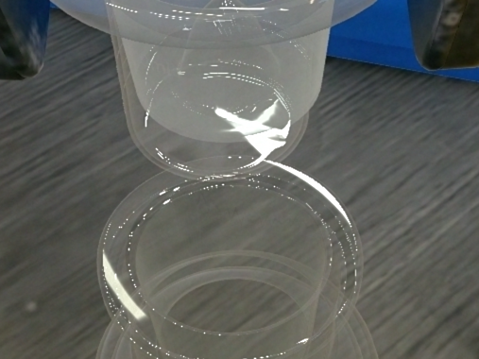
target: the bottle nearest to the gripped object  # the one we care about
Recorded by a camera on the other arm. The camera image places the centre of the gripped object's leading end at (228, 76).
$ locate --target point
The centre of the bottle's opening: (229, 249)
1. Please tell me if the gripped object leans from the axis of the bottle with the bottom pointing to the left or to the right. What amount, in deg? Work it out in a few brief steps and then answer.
Bottom at (228, 76)
10 mm back along its center line: (224, 1)
If it were straight, that would be at (225, 2)
The difference has a component of 1.3 px to the left
At about 9.55 px/mm, that's 1.3 / 9.55 = 0.1 mm
Its top leans asin(0.1 / 10) = 1° that way, so its bottom points to the right
Final answer: Right, 1°
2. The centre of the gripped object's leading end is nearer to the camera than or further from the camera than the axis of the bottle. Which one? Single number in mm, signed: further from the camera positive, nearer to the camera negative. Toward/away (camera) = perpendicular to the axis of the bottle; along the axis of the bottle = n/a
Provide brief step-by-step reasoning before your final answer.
Bottom at (228, 76), bottle at (229, 249)
Gap along the axis ≈ 17.7 mm
Pushed straight in, it lands at (233, 181)
Its miss has a component of 67.8 px further from the camera
Scale that way ≈ 6.02 px/mm
Offset = 67.8 / 6.02 = 11.3 mm
Final answer: 11.3
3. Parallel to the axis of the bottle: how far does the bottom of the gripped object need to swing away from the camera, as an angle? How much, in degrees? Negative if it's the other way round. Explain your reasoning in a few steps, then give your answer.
If it were straight, the gripped object would be seen about 49° from end-on
It's seen about 50° from end-on
Its top leans 50 - 49 = 1° further from the camera, so its bottom points nearer to the camera
Final answer: 1
